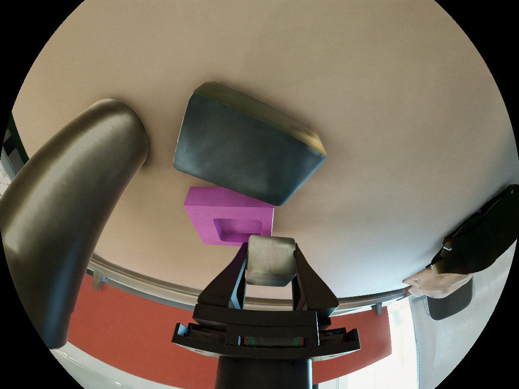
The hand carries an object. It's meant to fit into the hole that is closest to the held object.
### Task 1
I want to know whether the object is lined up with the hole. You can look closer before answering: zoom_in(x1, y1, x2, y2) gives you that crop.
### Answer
zoom_in(150, 150, 360, 360)
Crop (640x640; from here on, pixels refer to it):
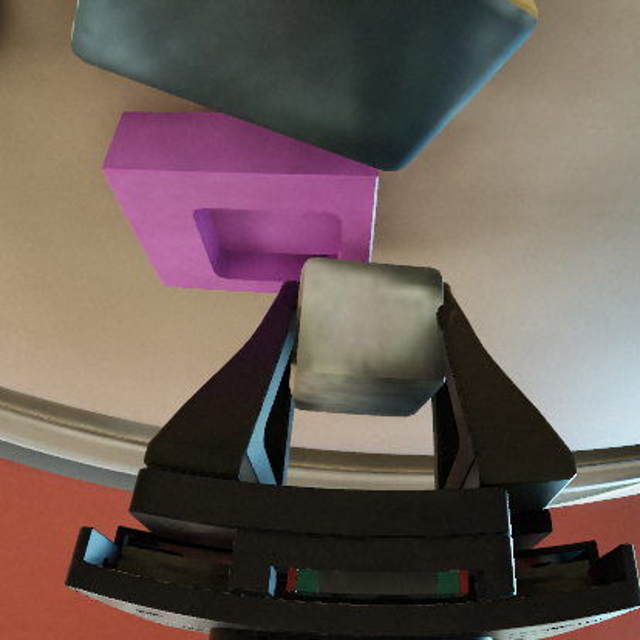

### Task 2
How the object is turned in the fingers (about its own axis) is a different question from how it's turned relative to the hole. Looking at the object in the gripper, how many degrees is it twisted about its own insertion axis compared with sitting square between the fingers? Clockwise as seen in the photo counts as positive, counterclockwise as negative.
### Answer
8°

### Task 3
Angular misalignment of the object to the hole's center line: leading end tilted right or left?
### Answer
right

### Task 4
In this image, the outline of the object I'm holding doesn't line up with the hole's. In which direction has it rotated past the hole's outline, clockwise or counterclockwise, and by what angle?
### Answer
Clockwise, 6°.

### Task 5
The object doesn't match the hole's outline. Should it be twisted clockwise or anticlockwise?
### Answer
anticlockwise

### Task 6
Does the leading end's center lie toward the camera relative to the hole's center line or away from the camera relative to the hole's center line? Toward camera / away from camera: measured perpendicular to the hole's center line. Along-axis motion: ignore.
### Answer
toward

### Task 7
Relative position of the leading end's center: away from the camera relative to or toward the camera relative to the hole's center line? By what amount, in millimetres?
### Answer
toward, 2.1 mm

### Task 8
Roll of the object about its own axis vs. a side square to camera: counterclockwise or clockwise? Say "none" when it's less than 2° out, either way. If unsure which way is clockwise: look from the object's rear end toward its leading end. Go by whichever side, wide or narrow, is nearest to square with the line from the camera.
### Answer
clockwise
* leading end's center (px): (365, 290)
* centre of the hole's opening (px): (271, 249)
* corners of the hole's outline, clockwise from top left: (189, 207), (341, 212), (340, 283), (216, 278)
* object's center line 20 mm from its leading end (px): (363, 350)
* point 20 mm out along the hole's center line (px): (265, 305)
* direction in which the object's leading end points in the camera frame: [0.06, -0.72, 0.69]
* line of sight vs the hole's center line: 60°
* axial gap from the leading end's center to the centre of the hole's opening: 13.9 mm
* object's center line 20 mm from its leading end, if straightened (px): (364, 351)
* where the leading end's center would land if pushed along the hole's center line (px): (365, 251)
